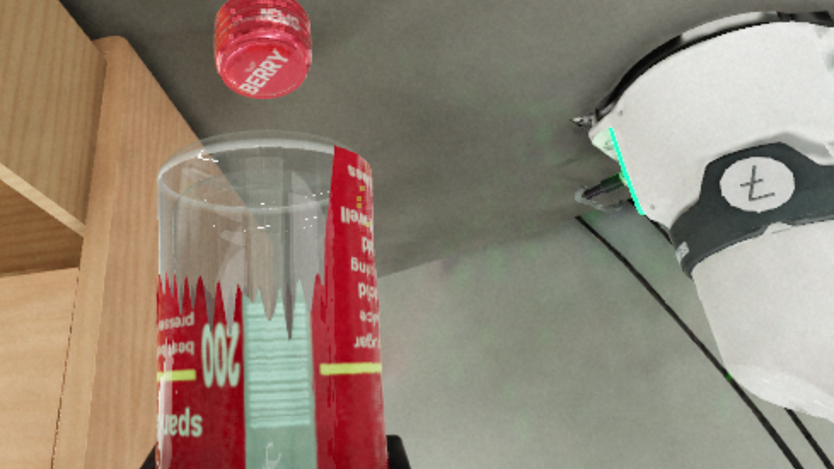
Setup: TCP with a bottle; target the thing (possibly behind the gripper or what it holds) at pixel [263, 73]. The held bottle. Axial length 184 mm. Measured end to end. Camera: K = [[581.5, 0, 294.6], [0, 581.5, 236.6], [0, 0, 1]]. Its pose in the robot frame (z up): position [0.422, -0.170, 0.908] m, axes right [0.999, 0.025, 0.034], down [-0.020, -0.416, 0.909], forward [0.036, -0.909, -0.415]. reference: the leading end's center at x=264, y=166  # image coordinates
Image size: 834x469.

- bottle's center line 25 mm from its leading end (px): x=266, y=261
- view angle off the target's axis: 49.7°
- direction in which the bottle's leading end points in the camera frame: [-0.04, -0.97, 0.23]
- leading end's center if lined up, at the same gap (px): x=264, y=171
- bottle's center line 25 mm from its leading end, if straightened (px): x=265, y=255
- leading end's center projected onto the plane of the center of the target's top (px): x=263, y=67
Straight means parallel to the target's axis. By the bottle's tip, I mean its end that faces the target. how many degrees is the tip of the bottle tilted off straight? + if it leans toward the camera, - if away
+11.1°
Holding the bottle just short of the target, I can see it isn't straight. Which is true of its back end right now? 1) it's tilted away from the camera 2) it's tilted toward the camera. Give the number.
1
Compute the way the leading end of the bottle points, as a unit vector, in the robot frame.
[-0.01, 0.19, -0.98]
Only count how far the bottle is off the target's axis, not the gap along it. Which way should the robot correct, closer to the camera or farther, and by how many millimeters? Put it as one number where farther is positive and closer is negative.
+2.5 mm
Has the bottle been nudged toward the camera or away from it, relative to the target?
Toward it
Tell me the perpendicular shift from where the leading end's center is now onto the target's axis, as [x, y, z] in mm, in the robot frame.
[0.1, -2.5, 0.0]
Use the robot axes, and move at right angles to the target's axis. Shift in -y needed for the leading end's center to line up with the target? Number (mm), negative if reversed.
+2.5
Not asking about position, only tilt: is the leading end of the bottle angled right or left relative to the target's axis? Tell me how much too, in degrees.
0.7° left
